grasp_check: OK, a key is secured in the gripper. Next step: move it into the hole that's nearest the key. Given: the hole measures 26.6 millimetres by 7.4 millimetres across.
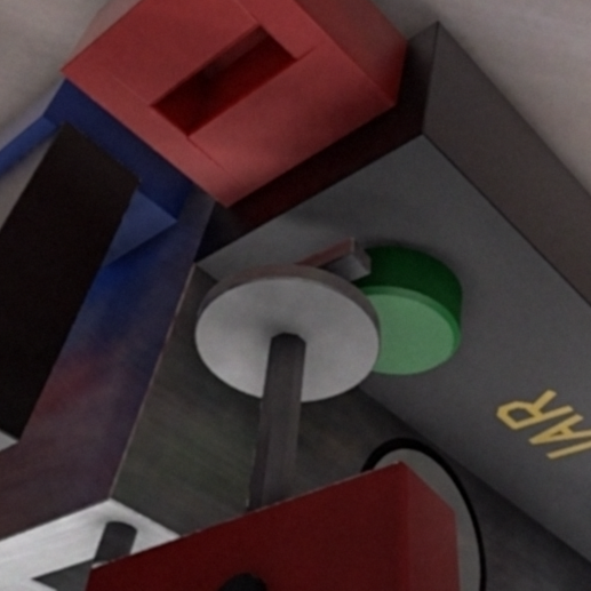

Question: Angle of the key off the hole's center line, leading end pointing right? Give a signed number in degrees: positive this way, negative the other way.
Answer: -4.5
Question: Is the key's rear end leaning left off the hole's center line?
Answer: No
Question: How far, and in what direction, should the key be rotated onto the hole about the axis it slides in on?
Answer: 8.5 degrees counterclockwise
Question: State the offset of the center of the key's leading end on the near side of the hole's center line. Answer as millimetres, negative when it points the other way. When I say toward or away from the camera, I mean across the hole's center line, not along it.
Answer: -8
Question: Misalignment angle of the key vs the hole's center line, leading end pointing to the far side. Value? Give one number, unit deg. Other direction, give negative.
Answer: 6.6
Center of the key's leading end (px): [296, 270]
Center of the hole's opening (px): [220, 83]
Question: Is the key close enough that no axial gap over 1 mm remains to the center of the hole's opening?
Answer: No
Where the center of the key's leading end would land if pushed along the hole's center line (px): [325, 157]
